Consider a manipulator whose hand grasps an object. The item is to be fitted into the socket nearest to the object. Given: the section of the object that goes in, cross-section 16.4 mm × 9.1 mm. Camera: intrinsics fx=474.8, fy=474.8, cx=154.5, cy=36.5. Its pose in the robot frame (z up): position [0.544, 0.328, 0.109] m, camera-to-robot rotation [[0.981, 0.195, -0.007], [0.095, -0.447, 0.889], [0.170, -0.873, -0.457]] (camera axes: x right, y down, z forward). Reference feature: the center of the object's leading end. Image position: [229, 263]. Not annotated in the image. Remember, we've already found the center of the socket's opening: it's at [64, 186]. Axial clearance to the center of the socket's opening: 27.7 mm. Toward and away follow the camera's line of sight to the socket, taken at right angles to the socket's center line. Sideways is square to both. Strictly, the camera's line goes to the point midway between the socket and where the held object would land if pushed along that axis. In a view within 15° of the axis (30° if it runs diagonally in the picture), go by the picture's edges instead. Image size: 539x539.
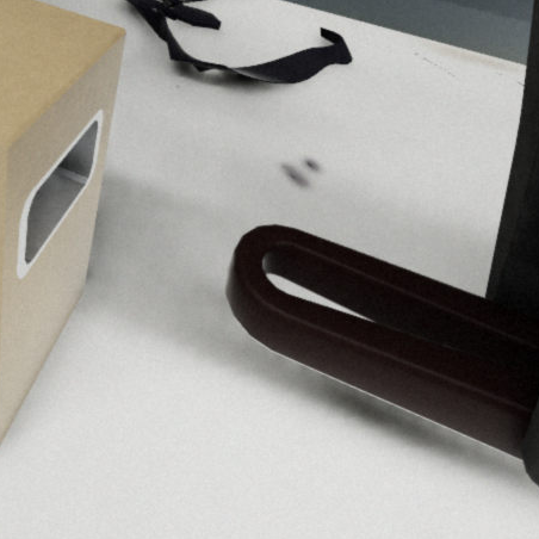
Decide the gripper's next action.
It's lined up and straight, so slide it straight in.
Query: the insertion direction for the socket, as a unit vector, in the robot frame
[-0.97, 0.24, 0.00]
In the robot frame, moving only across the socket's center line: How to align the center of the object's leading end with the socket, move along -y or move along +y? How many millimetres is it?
-y, 0.3 mm
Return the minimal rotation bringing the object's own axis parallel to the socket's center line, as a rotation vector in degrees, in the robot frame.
[0, 1, 0]
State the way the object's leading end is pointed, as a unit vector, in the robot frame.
[-0.97, 0.23, -0.01]
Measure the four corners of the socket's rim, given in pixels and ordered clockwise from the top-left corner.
[99, 114], [90, 177], [23, 272], [28, 200]
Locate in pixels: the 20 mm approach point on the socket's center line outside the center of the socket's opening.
[183, 235]
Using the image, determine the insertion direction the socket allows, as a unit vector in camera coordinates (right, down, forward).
[-0.93, -0.30, 0.22]
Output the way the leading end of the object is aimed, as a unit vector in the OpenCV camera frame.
[-0.93, -0.28, 0.22]
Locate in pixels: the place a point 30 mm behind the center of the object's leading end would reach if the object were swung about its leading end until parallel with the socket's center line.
[443, 352]
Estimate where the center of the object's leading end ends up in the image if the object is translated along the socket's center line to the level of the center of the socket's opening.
[64, 194]
